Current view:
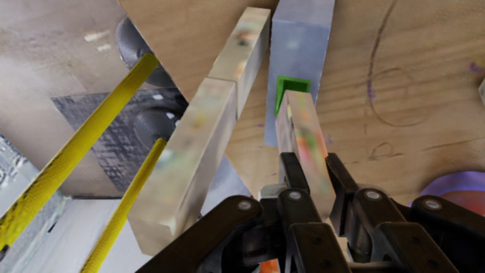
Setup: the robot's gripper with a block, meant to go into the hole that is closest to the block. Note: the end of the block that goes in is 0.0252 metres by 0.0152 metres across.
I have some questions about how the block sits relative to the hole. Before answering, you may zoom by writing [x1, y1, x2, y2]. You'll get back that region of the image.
[220, 80, 350, 210]
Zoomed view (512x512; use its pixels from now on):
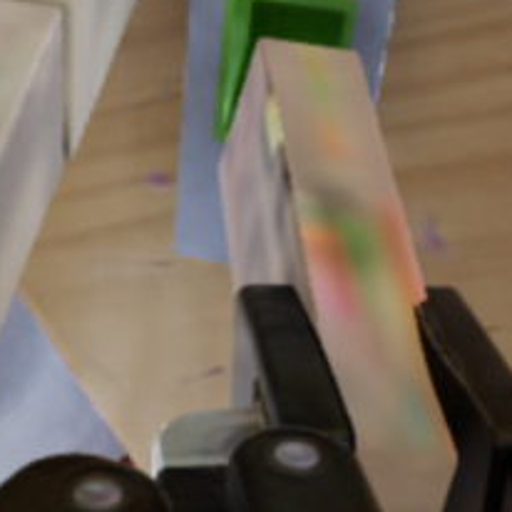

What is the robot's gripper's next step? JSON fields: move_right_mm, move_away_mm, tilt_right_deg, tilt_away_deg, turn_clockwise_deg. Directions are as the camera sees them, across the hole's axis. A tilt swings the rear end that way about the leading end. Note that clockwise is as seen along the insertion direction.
{"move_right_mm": -2.0, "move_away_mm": -1.0, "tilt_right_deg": -14, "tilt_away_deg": 5, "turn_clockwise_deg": -10}

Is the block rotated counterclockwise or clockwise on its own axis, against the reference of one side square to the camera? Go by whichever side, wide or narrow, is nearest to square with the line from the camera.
clockwise

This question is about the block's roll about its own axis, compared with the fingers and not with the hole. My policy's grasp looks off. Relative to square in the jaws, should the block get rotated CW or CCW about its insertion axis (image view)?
CCW

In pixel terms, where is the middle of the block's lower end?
[285, 111]

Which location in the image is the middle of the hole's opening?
[281, 74]

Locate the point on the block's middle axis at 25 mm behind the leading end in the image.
[306, 222]

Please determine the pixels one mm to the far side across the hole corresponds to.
5.2

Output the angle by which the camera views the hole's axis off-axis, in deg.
38

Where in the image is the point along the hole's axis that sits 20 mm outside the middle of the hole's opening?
[260, 160]

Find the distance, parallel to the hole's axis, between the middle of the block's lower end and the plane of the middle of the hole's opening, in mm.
7.1 mm

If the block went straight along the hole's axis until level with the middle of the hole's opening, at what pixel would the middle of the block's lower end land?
[292, 82]
